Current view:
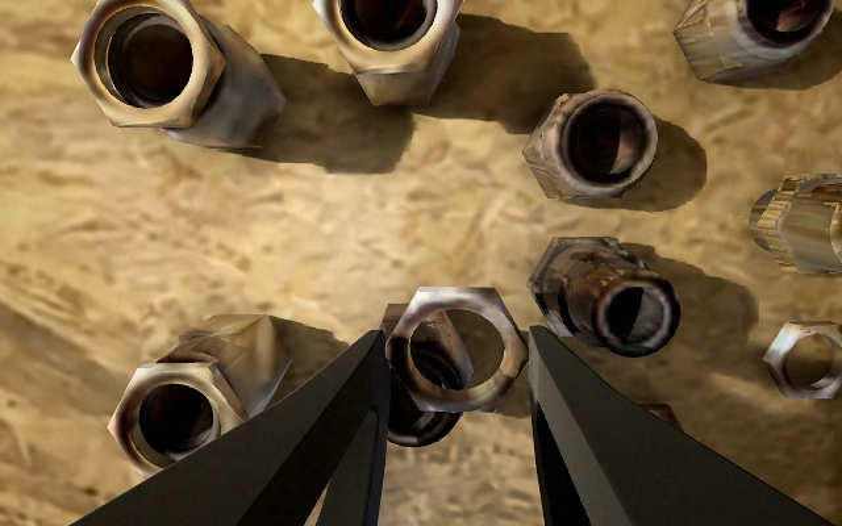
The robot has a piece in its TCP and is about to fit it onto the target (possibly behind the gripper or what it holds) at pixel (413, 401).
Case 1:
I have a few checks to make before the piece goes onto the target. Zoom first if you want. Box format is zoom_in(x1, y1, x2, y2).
zoom_in(290, 170, 640, 520)
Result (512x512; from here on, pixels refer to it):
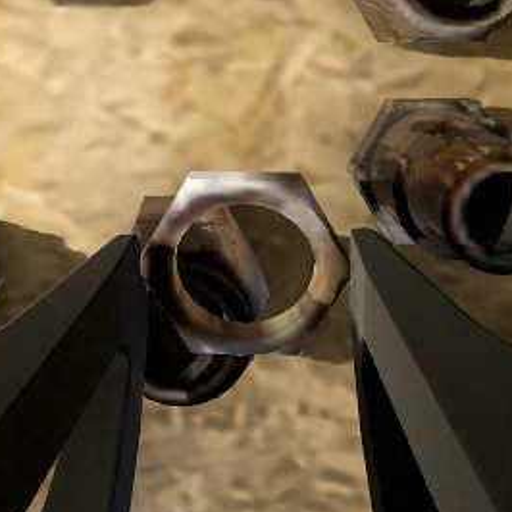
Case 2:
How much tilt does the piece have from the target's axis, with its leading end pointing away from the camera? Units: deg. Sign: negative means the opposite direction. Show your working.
If it were straight, the piece would be seen about 16° from end-on
It's seen about 24° from end-on
Its back end leans 24 - 16 = 8° away from the camera, so its leading end points toward the camera
Final answer: -8
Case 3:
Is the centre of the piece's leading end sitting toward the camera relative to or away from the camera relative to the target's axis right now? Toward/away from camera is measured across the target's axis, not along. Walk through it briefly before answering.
Leading end at (244, 259), target at (181, 338)
Gap along the axis ≈ 6.4 mm
Pushed straight on, it lands at (241, 247)
Its miss has a component of 85.4 px toward the camera
Scale that way ≈ 6.62 px/mm
Offset = 85.4 / 6.62 = 12.9 mm
Final answer: Toward
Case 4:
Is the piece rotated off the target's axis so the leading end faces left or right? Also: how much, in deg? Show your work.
Leading end at (244, 259)
10 mm back along its center line: (243, 291)
If it were straight, that would be at (250, 281)
The difference has a component of 8.1 px left
At about 7.99 px/mm, that's 8.1 / 7.99 = 1.0 mm
Its back end leans asin(1.0 / 10) = 6° that way, so its leading end points right
Final answer: Right, 6°
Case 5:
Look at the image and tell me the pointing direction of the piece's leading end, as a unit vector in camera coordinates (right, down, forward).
[0.08, -0.26, 0.96]
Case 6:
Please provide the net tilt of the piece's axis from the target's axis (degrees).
9°
